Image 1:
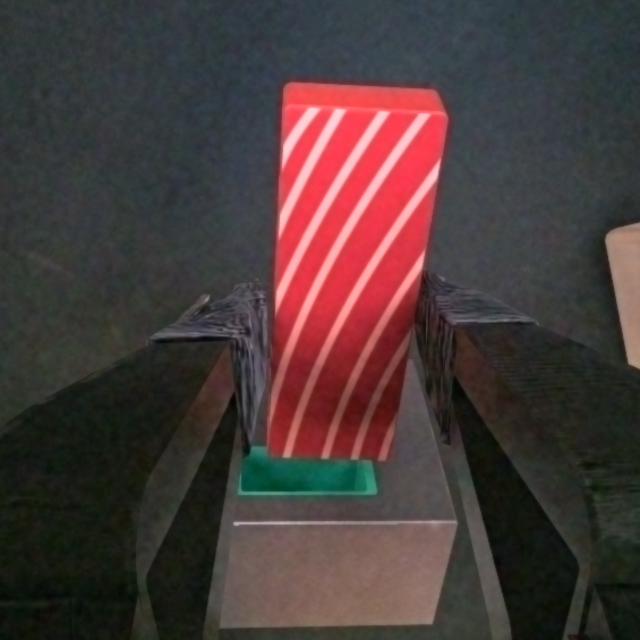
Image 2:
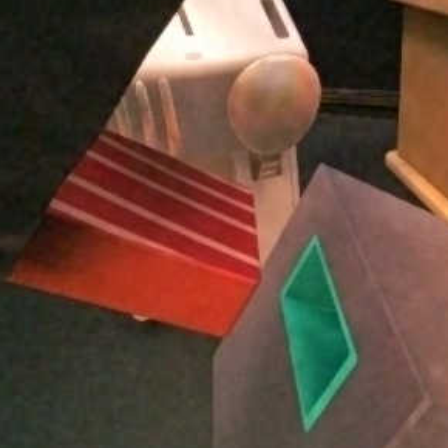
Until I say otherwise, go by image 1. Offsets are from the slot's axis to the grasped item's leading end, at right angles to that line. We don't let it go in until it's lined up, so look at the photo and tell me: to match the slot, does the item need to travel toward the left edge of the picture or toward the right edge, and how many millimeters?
Toward the left edge, 4.7 mm
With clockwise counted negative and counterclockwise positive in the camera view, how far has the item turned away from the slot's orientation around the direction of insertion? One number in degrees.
-2°
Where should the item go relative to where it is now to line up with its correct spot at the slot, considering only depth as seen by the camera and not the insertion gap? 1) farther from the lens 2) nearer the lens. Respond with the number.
1
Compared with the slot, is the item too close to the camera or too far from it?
Too close
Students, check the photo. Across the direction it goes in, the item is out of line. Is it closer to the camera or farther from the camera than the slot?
Closer
